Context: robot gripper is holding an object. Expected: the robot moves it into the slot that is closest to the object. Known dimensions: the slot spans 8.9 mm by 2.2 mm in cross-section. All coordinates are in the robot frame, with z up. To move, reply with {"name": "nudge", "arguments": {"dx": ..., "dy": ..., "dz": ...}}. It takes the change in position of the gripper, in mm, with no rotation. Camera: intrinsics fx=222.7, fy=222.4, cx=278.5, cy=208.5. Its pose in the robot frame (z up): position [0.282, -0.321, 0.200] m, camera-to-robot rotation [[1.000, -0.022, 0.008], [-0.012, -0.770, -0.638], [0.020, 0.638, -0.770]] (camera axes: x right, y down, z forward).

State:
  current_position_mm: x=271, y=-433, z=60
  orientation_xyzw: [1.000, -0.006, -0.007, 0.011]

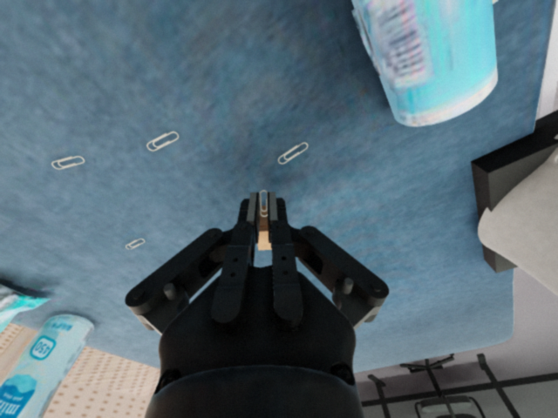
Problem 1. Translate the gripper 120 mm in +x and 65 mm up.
{"name": "nudge", "arguments": {"dx": 120, "dy": 0, "dz": 65}}
